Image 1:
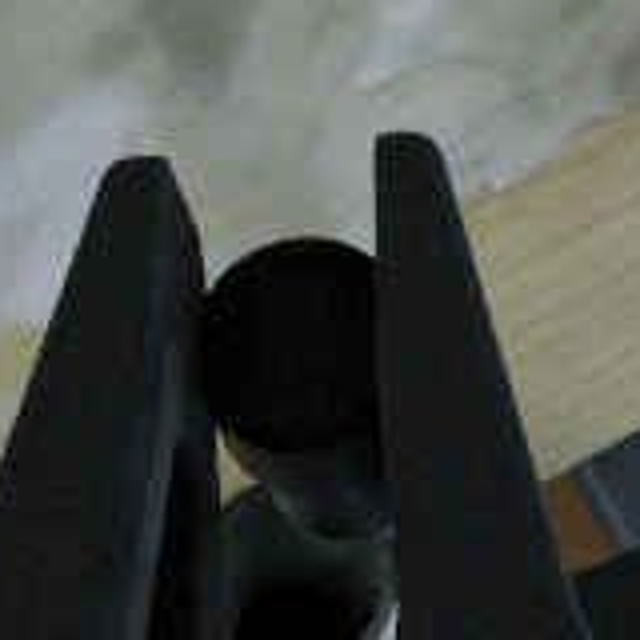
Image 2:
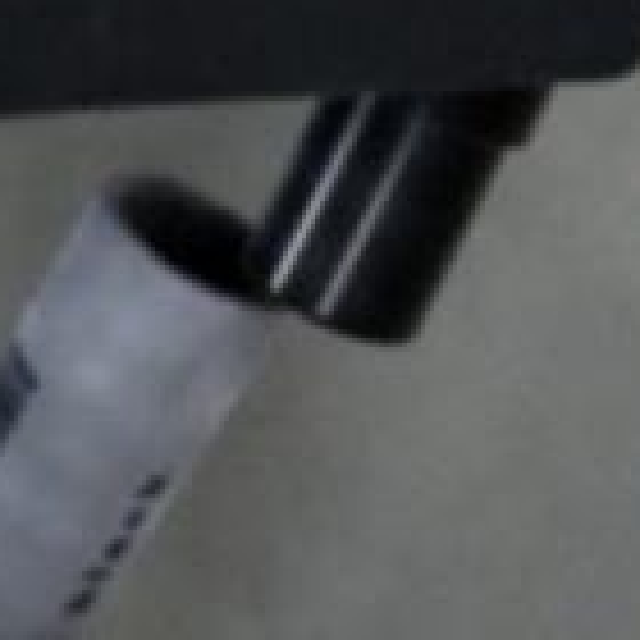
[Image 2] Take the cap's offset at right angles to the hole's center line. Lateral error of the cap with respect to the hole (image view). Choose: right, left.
Right
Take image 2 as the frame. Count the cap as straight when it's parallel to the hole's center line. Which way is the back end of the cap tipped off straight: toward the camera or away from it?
The back end is tipped away from the camera.
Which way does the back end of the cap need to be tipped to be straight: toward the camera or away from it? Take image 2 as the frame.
The back end needs to be tipped toward the camera.
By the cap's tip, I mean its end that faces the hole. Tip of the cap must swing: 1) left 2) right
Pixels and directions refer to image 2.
1
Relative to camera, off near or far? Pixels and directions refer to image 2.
Near
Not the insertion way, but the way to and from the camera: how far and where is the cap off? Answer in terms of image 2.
0.9 mm too close to the camera
